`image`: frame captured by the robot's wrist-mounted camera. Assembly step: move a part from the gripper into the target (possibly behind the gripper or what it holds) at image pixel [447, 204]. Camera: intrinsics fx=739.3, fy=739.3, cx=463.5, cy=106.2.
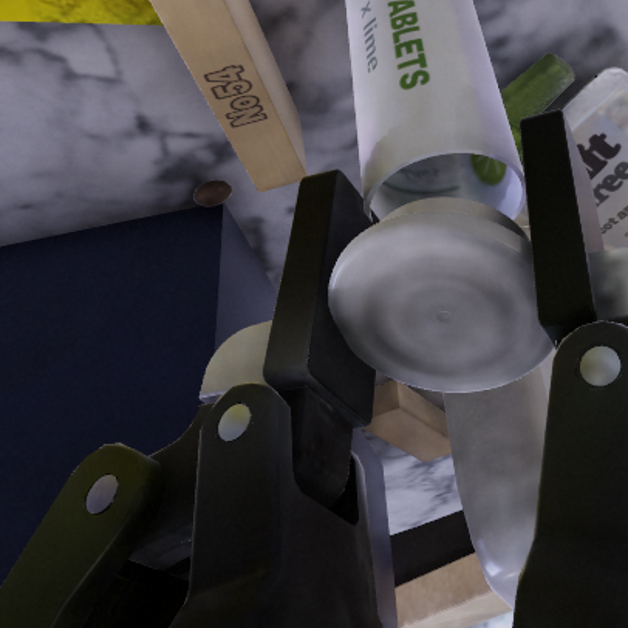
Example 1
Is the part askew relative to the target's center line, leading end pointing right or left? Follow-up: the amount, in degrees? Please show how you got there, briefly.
Leading end at (451, 265)
10 mm back along its center line: (444, 312)
If it were straight, that would be at (462, 321)
The difference has a component of 15.1 px left
At about 6.72 px/mm, that's 15.1 / 6.72 = 2.2 mm
Its back end leans asin(2.2 / 10) = 13° that way, so its leading end points right
Answer: Right, 13 degrees

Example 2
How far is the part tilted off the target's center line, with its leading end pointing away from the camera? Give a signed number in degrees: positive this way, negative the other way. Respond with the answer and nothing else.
16

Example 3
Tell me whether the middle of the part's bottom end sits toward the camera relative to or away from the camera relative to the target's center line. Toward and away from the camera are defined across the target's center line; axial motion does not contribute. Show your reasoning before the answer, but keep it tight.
Leading end at (451, 265), target at (447, 204)
Gap along the axis ≈ 16.4 mm
Pushed straight in, it lands at (436, 185)
Its miss has a component of 20.2 px toward the camera
Scale that way ≈ 3.44 px/mm
Offset = 20.2 / 3.44 = 5.9 mm
Answer: Toward
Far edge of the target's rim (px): (455, 246)
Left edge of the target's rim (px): (370, 219)
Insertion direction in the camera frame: [-0.17, -0.70, 0.69]
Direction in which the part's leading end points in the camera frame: [0.09, -0.51, 0.85]
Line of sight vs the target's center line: 53 degrees
